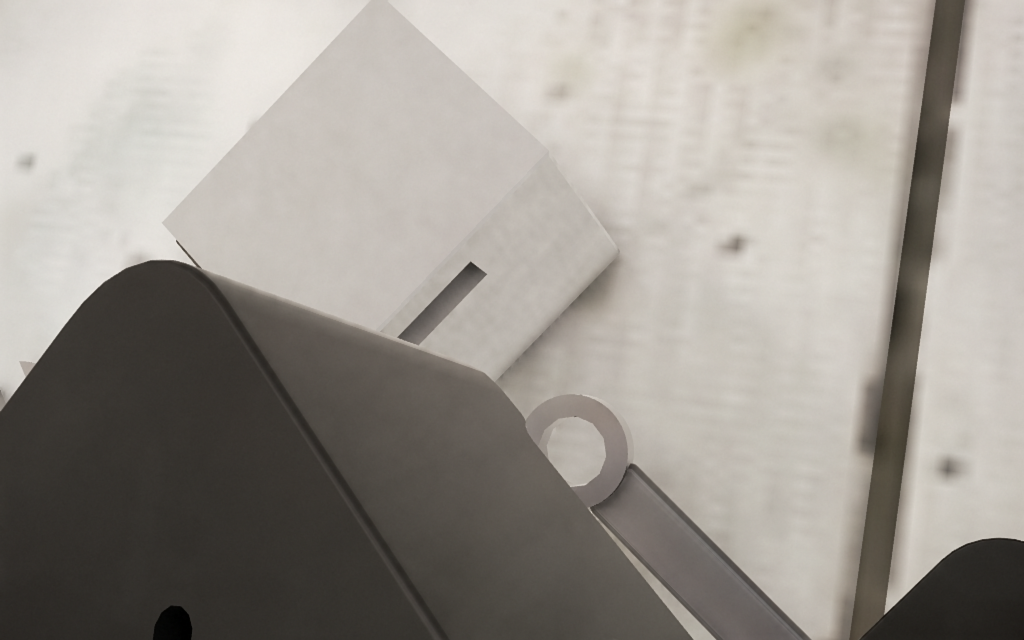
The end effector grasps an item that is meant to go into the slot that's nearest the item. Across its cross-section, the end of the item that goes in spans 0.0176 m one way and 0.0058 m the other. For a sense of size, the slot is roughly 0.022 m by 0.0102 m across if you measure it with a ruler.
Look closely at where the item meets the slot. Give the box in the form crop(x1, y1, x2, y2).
crop(230, 40, 830, 640)
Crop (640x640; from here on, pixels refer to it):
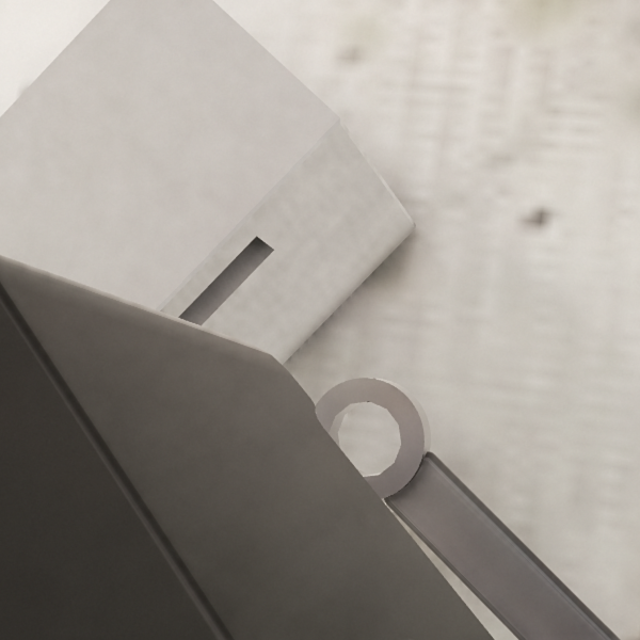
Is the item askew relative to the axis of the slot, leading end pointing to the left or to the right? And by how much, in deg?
1 degree left
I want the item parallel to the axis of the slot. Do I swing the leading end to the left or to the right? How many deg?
1 degree right
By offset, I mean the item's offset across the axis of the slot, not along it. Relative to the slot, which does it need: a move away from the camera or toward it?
away
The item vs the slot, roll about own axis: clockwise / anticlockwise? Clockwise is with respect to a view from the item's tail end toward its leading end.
Anticlockwise
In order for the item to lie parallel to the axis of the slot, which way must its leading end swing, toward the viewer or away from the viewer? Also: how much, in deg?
3 degrees away
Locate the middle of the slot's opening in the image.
(218, 292)
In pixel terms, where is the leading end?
(327, 396)
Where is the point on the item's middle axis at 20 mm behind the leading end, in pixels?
(424, 492)
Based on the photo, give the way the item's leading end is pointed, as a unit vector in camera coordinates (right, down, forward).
[-0.70, -0.67, 0.24]
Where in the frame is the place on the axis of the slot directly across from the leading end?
(330, 408)
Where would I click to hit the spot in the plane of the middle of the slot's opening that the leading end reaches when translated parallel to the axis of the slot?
(210, 276)
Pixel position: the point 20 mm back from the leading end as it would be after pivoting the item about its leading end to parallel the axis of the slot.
(421, 494)
